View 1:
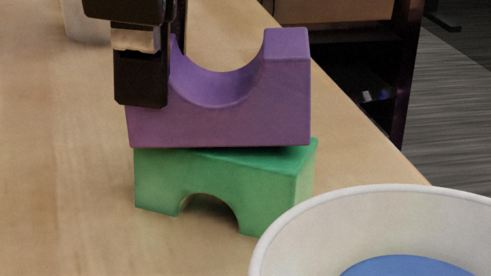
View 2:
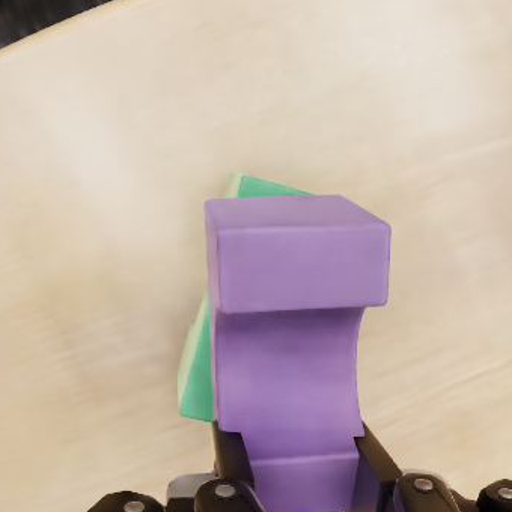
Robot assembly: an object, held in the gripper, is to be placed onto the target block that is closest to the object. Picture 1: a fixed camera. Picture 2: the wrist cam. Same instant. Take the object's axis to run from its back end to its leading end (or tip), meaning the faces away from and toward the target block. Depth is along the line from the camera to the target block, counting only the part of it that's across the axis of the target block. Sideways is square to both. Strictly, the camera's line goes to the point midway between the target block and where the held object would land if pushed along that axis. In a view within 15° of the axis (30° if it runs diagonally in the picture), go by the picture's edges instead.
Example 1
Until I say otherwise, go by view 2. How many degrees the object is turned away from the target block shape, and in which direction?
17.5° counterclockwise
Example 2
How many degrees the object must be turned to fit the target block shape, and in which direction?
17.5° clockwise
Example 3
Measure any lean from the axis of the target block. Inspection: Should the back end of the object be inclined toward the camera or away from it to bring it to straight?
The back end should be inclined 4.9° toward the camera.
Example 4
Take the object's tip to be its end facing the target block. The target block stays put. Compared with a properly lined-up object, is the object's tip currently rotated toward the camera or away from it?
The tip is rotated 4.9° toward the camera.
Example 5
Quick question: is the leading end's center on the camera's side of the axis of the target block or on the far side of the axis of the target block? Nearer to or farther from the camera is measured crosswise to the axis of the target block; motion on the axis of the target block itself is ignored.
Far side
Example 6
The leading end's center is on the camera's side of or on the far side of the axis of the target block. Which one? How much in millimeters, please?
Far side, 2.1 mm
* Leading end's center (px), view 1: (222, 127)
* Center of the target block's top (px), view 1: (227, 137)
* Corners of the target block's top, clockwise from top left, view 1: (131, 137), (168, 105), (319, 136), (296, 174)
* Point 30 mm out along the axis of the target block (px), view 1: (229, 73)
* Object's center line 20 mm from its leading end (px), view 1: (220, 85)
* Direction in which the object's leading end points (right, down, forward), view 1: [0.04, 0.88, 0.46]
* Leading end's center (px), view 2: (275, 327)
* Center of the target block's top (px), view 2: (270, 316)
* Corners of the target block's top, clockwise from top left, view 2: (242, 173), (366, 210), (291, 442), (177, 417)
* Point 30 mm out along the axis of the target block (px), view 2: (289, 347)
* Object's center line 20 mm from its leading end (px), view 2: (289, 355)
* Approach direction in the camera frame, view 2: [0.03, -0.36, 0.93]
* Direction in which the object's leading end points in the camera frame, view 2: [0.01, -0.44, 0.90]
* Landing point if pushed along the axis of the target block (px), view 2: (272, 322)
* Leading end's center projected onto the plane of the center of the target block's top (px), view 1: (222, 137)
